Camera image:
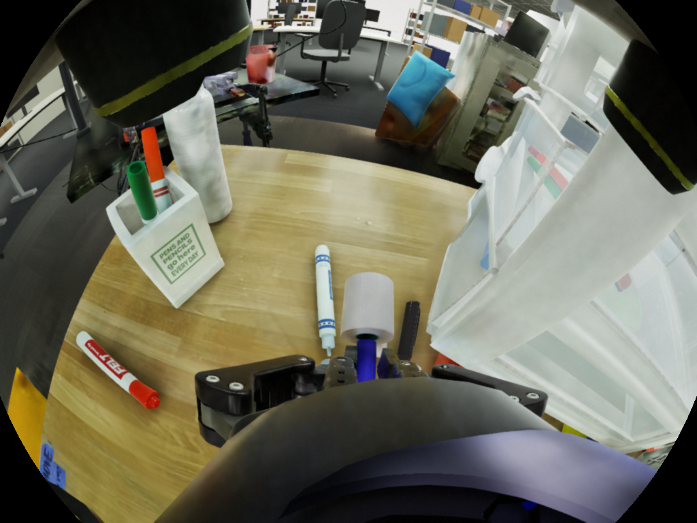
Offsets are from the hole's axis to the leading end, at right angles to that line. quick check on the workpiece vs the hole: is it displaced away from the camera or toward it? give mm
away from the camera, 3 mm
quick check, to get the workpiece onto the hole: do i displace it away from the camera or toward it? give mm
toward the camera, 3 mm
